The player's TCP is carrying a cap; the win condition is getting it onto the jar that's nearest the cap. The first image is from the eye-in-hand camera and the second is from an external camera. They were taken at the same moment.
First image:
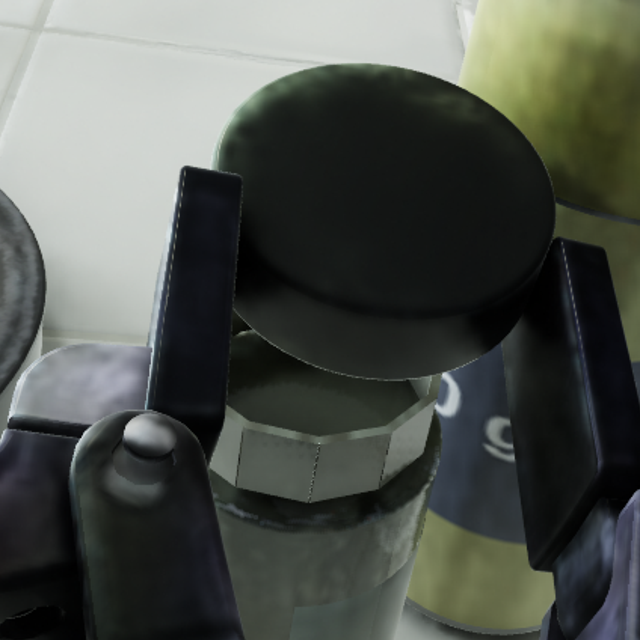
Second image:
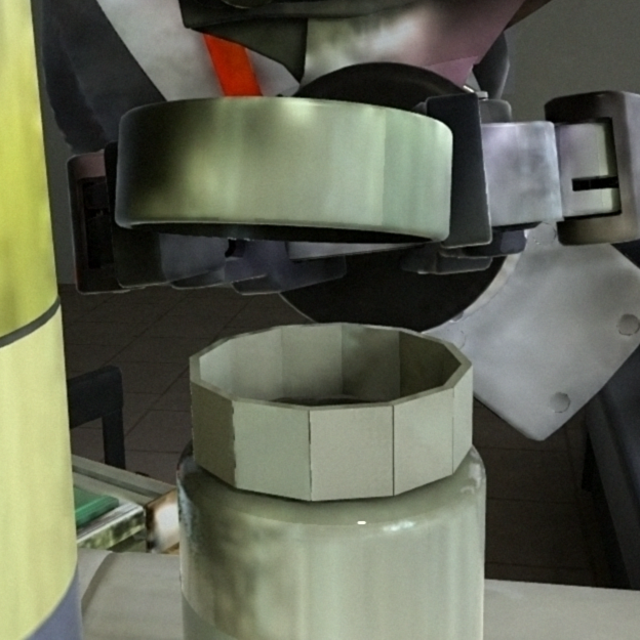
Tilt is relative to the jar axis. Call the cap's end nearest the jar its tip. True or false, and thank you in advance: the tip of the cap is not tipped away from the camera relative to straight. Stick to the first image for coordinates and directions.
False

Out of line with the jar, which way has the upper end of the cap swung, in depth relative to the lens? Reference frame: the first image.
Toward the lens

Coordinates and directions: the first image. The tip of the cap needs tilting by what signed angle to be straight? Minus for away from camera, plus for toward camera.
+14.1°

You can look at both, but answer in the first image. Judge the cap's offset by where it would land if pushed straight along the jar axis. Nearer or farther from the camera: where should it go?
nearer

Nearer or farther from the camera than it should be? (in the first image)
farther

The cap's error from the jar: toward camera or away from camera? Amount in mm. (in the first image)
Away from camera, 1.6 mm.

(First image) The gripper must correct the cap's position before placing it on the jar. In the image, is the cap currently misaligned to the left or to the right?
To the right
